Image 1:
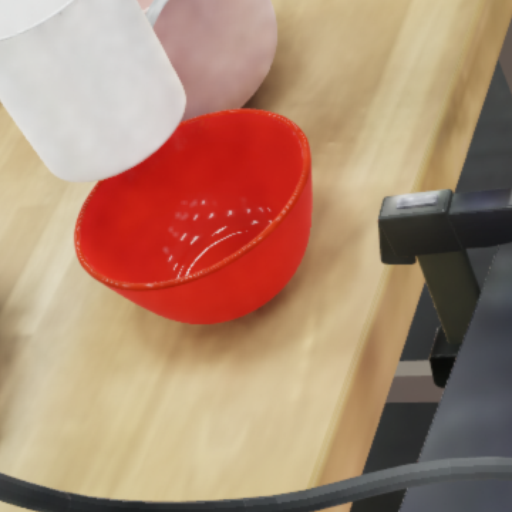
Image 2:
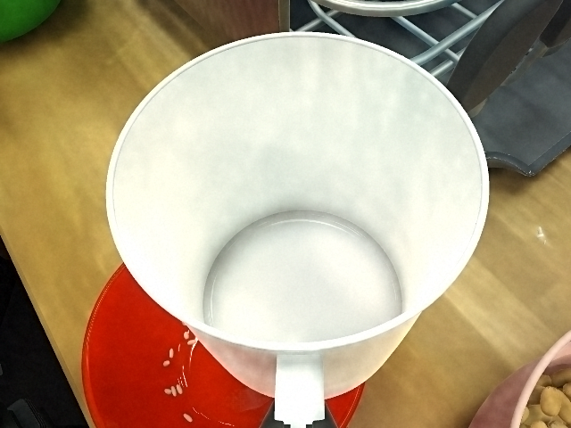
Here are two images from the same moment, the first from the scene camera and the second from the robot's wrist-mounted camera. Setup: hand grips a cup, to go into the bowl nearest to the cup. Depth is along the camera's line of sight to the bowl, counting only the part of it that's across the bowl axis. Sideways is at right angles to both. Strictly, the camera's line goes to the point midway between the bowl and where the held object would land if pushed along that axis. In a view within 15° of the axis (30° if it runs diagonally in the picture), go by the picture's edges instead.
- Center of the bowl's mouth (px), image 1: x=190, y=194
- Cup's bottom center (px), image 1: x=118, y=132
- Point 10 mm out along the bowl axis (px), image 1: x=180, y=177
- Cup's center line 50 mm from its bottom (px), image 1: x=63, y=42
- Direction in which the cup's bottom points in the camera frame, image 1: [0.43, 0.67, 0.60]
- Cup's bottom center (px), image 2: x=301, y=298
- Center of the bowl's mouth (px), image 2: x=224, y=337
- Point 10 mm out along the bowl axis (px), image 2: x=220, y=330
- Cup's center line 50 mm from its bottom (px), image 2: x=297, y=231
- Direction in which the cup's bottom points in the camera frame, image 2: [0.05, 0.49, 0.87]
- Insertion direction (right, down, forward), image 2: [0.07, 0.49, 0.87]
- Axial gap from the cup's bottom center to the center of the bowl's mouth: 27.4 mm
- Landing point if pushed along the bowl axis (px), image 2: x=304, y=321
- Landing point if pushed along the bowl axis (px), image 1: x=145, y=178

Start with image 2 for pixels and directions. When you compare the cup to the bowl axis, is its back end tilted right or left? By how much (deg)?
Right, 1°

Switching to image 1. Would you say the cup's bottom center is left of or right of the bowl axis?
Left

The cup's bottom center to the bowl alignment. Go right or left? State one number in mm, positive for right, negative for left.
+13.0
